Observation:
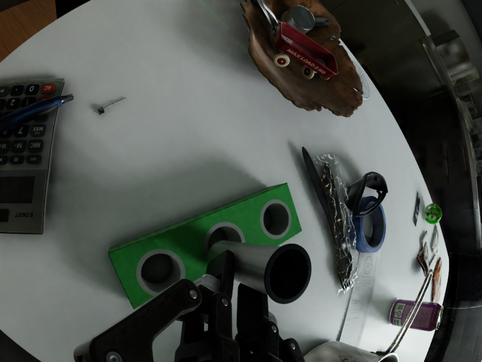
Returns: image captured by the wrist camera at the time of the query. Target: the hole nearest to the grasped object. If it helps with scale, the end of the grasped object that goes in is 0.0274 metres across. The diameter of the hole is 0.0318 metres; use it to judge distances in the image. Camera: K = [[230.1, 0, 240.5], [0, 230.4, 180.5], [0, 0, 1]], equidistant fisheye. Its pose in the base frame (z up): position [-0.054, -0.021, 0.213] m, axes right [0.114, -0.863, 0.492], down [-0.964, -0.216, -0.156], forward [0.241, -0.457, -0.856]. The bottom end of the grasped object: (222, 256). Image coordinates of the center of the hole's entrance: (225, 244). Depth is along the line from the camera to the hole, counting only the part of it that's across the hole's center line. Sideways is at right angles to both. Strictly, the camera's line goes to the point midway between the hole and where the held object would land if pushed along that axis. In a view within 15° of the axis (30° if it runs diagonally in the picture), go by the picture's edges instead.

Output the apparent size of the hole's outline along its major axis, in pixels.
37 px

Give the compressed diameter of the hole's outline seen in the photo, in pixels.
33 px

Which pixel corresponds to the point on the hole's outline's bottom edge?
(220, 262)

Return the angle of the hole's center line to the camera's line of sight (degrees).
26.2 degrees

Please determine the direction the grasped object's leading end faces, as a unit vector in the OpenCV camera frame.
[-0.50, 0.16, 0.85]

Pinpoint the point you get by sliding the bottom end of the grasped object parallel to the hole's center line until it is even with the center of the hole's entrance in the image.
(219, 255)

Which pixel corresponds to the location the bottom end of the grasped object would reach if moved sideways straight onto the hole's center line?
(228, 245)

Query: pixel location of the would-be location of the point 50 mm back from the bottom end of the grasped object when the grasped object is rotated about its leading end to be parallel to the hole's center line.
(256, 266)

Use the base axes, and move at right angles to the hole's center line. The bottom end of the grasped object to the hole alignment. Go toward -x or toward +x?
+x

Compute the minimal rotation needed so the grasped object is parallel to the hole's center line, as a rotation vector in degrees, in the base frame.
[0, 0, 0]

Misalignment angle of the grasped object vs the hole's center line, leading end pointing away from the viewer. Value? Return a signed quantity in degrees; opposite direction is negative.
-0.2

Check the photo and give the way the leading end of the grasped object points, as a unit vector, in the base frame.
[0.00, 0.00, -1.00]

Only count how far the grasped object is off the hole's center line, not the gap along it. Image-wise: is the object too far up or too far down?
Too far down

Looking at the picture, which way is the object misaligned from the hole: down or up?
Down
